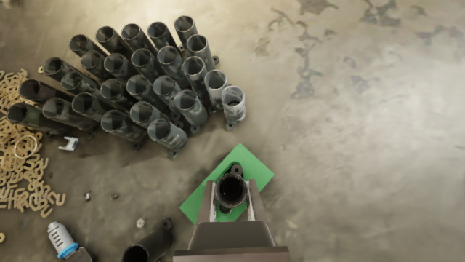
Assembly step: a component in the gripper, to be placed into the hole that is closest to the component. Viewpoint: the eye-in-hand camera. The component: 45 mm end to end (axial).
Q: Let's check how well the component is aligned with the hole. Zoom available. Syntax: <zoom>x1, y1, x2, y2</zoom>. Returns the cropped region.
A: <zoom>180, 150, 280, 250</zoom>
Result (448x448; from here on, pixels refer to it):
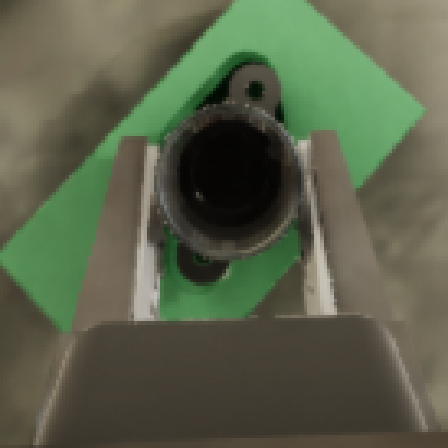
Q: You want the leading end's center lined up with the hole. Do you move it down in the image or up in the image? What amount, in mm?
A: up, 0.1 mm
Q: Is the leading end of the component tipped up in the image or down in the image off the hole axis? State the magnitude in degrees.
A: down, 1 degree
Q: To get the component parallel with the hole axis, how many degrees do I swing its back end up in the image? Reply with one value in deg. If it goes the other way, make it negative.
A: -1
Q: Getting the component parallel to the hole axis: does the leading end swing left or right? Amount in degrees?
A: right, 4 degrees
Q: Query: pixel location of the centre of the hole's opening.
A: (222, 169)
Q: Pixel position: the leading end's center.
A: (230, 170)
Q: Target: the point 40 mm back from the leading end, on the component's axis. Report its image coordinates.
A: (229, 178)
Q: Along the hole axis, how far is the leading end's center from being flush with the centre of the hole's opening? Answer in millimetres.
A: Unclear when looking along the axis: probably 0 to 8 mm. A look from the side would settle it.
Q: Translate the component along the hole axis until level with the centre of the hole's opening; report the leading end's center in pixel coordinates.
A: (230, 169)
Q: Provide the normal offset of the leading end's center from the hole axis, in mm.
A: 1.6 mm
